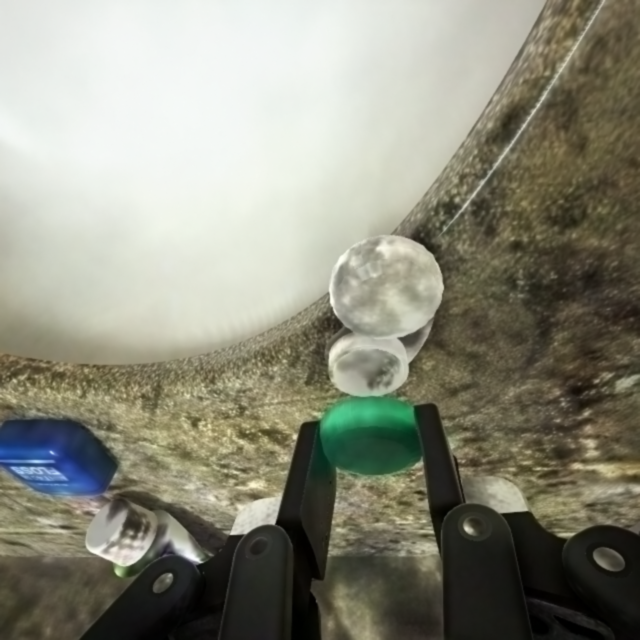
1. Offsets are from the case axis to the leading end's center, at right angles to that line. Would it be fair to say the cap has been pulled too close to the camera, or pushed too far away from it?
pushed

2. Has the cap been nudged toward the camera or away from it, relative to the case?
Away from it
